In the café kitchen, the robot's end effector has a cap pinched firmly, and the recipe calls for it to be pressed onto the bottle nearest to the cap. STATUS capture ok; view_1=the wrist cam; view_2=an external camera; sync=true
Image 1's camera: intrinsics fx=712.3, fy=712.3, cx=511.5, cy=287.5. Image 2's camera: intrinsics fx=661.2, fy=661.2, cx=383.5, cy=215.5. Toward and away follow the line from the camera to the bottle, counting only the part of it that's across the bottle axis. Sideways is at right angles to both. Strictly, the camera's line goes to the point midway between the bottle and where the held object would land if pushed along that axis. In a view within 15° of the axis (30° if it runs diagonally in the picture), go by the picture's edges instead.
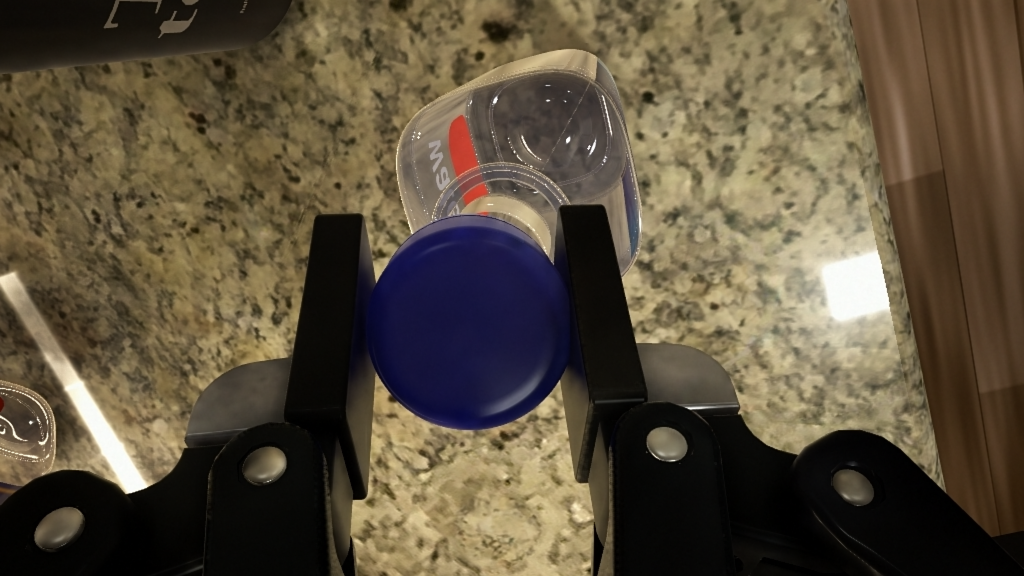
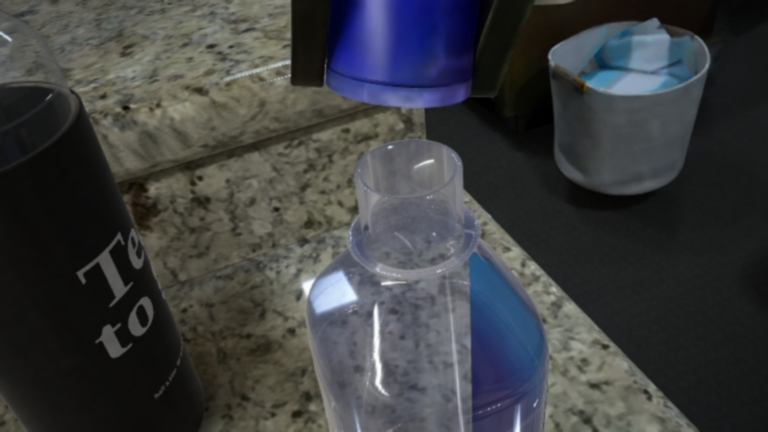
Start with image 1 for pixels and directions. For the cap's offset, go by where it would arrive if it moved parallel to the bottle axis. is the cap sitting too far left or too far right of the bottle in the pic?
too far left
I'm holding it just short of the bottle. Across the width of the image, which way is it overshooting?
To the left.
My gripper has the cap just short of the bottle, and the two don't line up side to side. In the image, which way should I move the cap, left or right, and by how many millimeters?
Right, 0.6 mm
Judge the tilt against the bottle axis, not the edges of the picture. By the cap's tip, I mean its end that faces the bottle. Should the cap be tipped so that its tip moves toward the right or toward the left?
Its tip should move toward the right.
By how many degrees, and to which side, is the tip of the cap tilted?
4.8° to the left
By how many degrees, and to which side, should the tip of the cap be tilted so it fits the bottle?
4.8° to the right
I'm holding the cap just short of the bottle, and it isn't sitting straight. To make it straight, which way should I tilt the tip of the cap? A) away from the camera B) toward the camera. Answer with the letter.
B
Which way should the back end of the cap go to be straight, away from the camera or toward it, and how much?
Away from the camera, 14.7 degrees.
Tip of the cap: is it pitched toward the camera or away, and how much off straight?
Away, 14.7°
